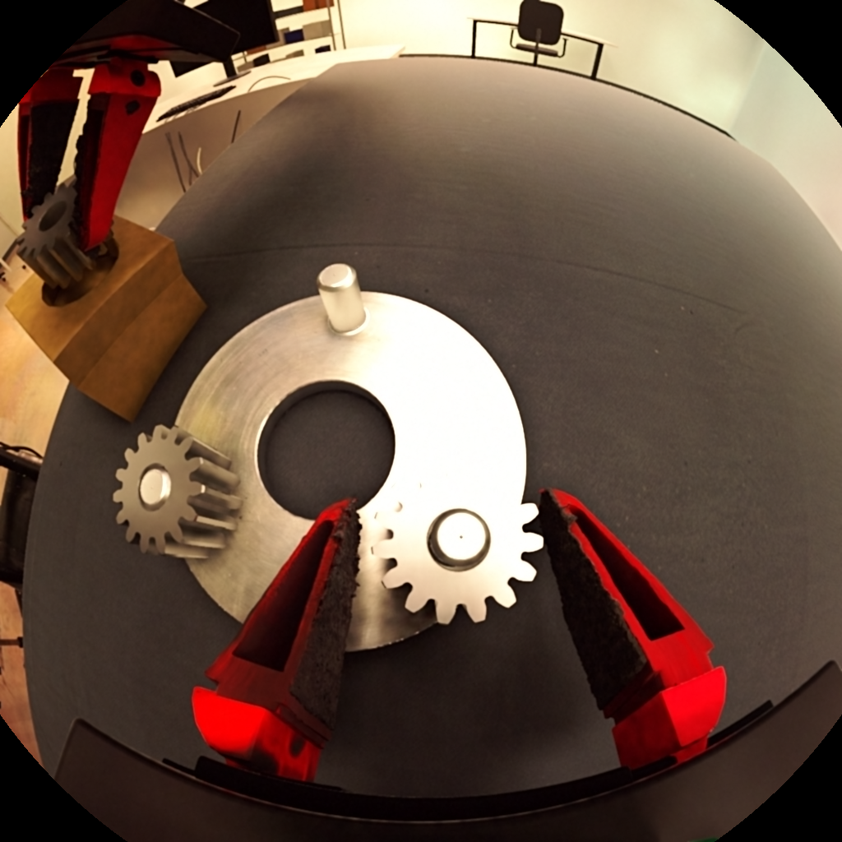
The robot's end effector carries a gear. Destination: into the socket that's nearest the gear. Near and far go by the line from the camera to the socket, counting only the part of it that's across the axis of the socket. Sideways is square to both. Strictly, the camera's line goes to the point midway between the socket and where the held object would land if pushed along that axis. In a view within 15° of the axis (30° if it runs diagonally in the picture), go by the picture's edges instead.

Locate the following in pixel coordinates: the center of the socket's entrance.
[78, 268]
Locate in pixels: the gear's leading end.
[77, 248]
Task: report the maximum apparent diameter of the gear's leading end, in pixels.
93 px
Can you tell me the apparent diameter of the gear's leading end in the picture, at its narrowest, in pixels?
48 px
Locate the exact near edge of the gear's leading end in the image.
[90, 272]
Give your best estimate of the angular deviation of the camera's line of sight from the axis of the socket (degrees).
59 deg
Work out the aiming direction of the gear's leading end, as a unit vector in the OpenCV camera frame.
[-0.29, 0.17, 0.94]
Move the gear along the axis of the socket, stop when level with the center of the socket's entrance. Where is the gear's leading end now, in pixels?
[81, 256]
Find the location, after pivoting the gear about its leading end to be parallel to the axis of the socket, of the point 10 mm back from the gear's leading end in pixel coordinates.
[70, 232]
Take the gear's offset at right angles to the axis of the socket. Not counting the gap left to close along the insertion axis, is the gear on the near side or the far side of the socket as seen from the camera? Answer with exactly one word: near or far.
far
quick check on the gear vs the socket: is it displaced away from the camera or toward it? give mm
away from the camera, 8.2 mm
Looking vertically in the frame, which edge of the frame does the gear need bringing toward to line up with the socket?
The bottom edge
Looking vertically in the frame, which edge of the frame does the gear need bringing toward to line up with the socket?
The bottom edge
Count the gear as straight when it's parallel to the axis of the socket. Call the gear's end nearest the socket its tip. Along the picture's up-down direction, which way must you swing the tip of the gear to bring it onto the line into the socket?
Downward
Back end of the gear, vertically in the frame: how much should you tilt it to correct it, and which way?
10°, up
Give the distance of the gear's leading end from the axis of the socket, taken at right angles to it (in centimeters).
0.89 cm
